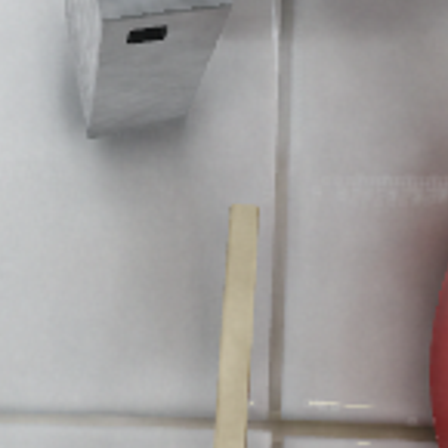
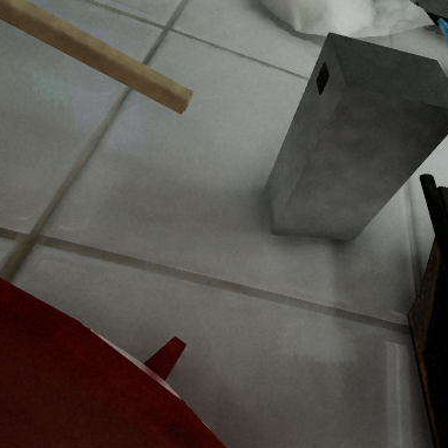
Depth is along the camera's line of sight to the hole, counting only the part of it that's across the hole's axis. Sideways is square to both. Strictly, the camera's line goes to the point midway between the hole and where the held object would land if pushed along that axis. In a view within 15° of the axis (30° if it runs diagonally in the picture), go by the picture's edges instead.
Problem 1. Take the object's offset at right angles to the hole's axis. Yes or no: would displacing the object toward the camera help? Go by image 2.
No
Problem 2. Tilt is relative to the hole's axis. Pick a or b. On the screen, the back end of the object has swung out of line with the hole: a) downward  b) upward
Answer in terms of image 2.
b
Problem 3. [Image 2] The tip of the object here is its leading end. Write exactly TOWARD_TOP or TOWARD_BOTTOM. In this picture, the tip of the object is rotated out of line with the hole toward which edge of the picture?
TOWARD_BOTTOM
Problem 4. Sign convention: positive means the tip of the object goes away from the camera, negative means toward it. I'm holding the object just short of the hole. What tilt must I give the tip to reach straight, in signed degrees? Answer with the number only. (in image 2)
8
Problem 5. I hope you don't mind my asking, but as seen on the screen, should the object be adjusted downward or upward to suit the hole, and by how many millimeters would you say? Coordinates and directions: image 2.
Upward, 9.7 mm
